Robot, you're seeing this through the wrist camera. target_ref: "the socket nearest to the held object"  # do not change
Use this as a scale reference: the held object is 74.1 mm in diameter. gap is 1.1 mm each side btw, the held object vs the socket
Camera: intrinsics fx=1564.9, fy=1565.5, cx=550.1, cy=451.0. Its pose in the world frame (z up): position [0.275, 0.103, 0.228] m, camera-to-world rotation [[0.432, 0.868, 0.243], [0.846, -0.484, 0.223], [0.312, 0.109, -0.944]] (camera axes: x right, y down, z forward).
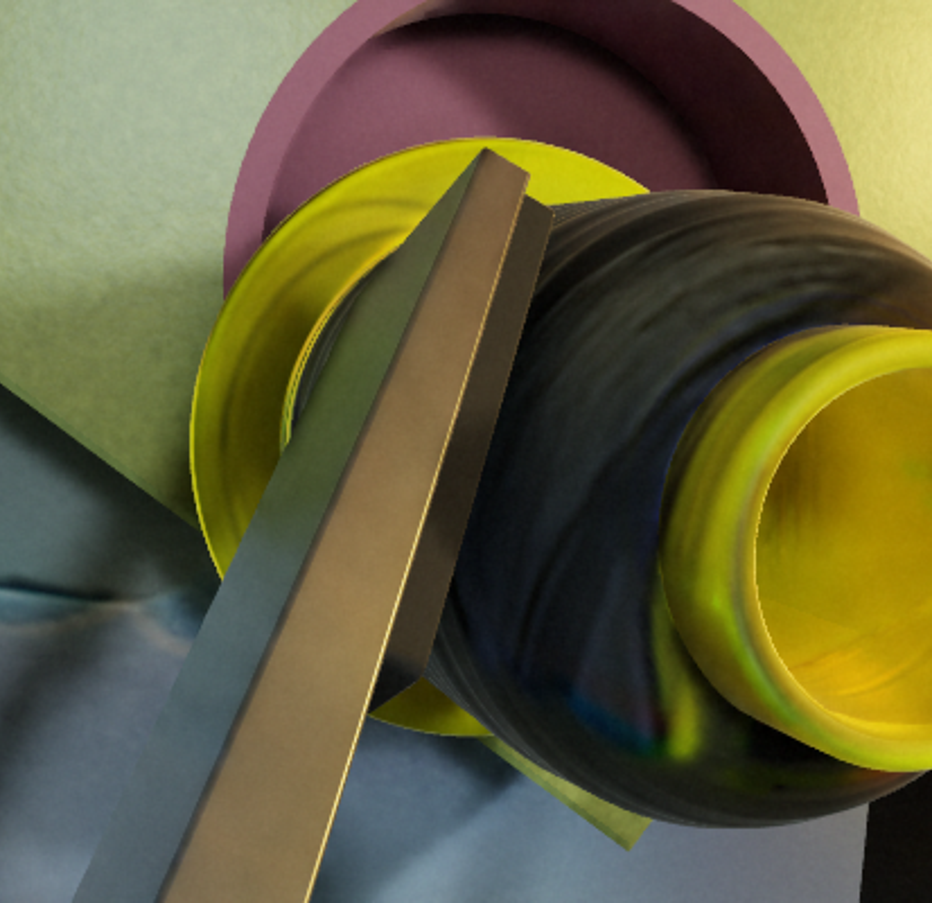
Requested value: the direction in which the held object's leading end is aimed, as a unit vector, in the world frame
[0.02, -0.02, -1.00]
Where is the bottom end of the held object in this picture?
(494, 440)
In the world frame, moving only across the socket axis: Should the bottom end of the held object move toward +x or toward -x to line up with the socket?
-x
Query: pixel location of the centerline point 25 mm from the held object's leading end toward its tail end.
(559, 457)
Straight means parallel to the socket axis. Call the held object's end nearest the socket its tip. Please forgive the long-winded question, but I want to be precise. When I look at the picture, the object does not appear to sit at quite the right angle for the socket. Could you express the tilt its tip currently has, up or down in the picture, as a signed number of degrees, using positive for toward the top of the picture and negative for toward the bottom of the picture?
-1.7°
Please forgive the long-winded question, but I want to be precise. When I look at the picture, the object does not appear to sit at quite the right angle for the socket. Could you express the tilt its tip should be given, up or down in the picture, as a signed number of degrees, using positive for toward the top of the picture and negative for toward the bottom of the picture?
+1.7°
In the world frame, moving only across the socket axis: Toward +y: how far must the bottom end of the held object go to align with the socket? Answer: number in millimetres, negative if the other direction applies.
17.4
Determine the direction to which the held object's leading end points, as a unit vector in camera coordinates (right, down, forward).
[-0.32, -0.08, 0.95]
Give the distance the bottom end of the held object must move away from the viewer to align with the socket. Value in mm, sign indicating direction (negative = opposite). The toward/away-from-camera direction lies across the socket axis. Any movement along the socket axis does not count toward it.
5.9
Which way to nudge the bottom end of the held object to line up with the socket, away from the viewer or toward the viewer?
away
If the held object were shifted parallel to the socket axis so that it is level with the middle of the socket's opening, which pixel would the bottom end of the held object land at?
(491, 439)
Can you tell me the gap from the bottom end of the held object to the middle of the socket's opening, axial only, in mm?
1.3 mm
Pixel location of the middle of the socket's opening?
(565, 285)
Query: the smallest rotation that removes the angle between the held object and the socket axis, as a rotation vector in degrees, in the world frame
[1, 1, 0]
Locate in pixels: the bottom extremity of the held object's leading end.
(443, 733)
